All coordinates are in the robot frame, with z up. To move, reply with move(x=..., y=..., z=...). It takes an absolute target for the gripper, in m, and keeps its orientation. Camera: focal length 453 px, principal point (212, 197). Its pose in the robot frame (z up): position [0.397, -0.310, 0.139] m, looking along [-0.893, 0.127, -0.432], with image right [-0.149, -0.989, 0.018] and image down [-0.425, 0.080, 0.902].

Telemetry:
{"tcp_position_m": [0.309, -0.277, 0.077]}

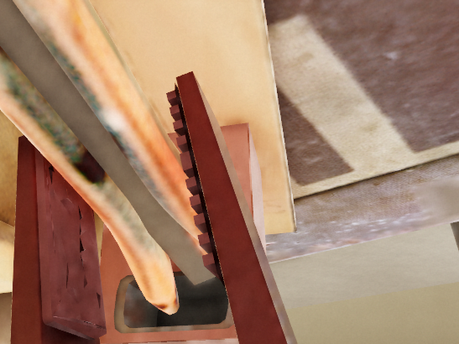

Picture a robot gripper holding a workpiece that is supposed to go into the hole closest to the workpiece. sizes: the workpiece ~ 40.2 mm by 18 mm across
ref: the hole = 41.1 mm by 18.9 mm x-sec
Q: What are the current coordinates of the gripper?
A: [0.309, -0.277, 0.077]
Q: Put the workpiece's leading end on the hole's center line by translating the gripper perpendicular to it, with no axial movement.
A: move(x=0.308, y=-0.262, z=0.083)
